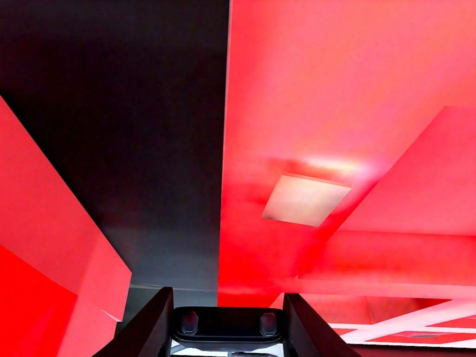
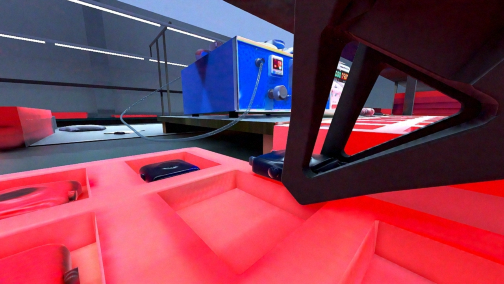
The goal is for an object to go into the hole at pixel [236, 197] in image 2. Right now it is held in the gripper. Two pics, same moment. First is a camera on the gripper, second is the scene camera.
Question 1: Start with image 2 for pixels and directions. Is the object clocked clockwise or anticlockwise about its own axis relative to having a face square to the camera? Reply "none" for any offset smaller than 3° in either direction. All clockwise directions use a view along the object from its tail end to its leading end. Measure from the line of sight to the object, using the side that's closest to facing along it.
Clockwise
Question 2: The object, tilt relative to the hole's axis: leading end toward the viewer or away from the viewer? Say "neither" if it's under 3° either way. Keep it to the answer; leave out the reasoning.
neither
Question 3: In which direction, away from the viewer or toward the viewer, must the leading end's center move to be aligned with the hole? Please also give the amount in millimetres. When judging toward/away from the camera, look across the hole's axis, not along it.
Toward, 25.8 mm
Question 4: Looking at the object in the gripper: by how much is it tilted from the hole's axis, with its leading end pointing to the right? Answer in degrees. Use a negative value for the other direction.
2
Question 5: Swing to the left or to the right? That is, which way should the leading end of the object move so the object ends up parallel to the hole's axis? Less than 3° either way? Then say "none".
none
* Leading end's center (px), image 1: (227, 315)
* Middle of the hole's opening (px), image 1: (336, 311)
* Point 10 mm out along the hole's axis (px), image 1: (339, 343)
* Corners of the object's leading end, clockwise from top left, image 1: (167, 305), (290, 307), (270, 322), (180, 321)
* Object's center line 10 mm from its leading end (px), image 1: (226, 349)
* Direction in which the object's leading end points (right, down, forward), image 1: [0.01, -0.88, 0.47]
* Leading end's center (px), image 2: (294, 172)
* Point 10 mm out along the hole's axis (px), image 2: (236, 175)
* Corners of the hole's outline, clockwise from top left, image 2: (155, 192), (236, 169), (329, 202), (237, 278)
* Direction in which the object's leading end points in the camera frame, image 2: [0.03, 0.99, 0.17]
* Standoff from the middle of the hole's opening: 3.2 mm
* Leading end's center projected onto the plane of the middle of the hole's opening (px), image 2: (294, 177)
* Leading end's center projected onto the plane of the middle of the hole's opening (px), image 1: (227, 305)
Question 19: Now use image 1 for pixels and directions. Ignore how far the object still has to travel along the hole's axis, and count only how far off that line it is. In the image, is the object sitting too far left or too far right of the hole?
Left
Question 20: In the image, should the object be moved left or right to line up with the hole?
Right
